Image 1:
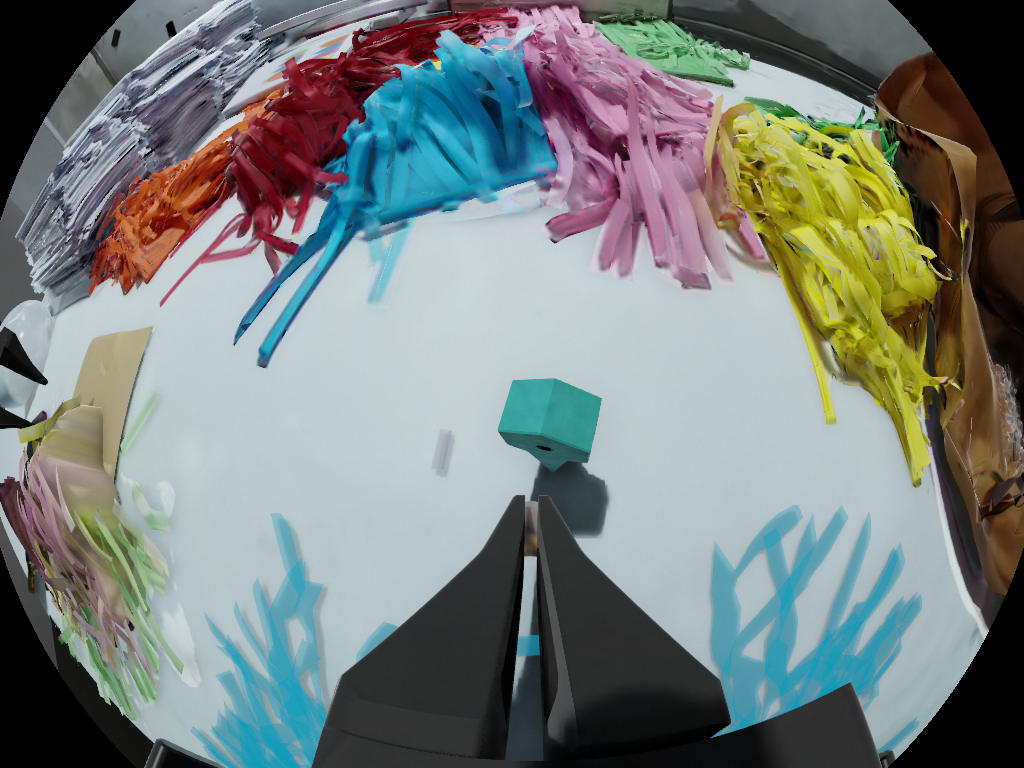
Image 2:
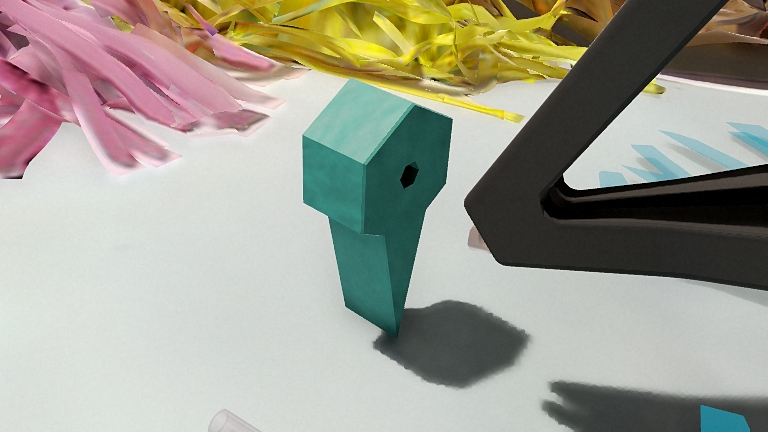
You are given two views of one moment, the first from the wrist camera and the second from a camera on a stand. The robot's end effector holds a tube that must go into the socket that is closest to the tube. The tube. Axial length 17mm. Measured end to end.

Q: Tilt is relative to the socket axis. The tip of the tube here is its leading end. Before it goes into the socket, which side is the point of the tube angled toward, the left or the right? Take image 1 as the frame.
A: It's angled toward the left.
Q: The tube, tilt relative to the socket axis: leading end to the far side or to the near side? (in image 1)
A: Far side
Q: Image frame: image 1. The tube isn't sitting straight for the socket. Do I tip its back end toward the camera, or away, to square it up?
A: Away
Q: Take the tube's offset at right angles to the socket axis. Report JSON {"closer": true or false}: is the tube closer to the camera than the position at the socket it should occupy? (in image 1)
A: {"closer": false}
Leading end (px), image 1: x=531, y=502
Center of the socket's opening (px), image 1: x=544, y=448
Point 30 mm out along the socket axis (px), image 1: x=517, y=545
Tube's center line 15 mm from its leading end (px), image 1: x=530, y=550
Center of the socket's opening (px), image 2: x=409, y=175
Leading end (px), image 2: x=471, y=237
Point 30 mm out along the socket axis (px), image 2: x=540, y=236
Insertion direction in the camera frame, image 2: [-0.76, -0.39, 0.52]
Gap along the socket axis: 16.3 mm
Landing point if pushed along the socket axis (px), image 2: x=406, y=204
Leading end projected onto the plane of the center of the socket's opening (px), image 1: x=545, y=453
